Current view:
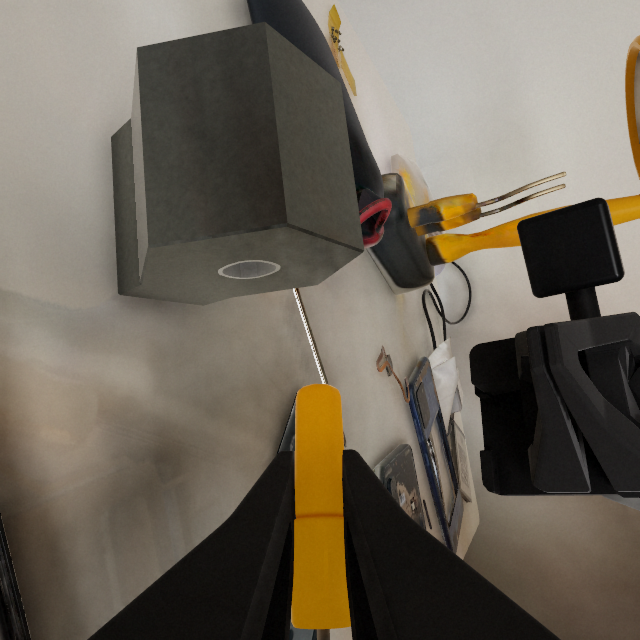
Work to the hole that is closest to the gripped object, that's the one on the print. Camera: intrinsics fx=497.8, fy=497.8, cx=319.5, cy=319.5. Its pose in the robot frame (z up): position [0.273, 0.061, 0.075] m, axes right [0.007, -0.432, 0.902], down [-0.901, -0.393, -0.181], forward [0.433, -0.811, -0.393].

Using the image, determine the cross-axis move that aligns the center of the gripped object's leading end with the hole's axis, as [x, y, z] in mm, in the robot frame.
[-1.7, 5.6, -13.2]
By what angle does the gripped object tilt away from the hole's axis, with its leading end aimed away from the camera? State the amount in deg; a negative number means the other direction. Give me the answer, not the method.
15.6
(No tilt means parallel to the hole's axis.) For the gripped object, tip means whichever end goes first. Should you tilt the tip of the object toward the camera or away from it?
toward
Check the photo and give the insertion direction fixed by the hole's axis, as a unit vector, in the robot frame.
[0.96, 0.29, 0.00]
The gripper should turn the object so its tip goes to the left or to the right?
So the tip goes to the left.
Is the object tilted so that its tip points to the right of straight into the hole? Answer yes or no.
yes
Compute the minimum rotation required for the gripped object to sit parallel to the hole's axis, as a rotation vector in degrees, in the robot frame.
[0, -2, 17]
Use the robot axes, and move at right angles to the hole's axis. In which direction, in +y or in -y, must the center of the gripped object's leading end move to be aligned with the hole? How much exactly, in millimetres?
5.6 mm +y
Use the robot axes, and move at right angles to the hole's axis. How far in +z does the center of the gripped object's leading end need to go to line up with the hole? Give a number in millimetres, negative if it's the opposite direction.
-13.2
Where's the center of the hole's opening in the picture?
(249, 270)
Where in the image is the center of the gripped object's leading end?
(318, 388)
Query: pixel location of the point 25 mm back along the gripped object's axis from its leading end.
(320, 492)
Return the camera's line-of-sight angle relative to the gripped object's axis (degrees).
71.4
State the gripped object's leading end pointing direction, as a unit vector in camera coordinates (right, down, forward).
[-0.02, -0.90, 0.44]
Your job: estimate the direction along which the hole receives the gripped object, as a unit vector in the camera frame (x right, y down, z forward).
[-0.12, -0.98, 0.18]
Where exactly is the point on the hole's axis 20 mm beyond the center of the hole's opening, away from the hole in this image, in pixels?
(256, 344)
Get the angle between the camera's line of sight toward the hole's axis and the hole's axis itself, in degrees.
73.0
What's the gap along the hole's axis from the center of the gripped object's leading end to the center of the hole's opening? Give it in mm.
32.9 mm
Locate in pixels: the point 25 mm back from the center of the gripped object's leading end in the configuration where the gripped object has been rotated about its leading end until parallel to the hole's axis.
(330, 491)
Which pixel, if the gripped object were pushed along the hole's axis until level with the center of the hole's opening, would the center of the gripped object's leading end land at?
(303, 263)
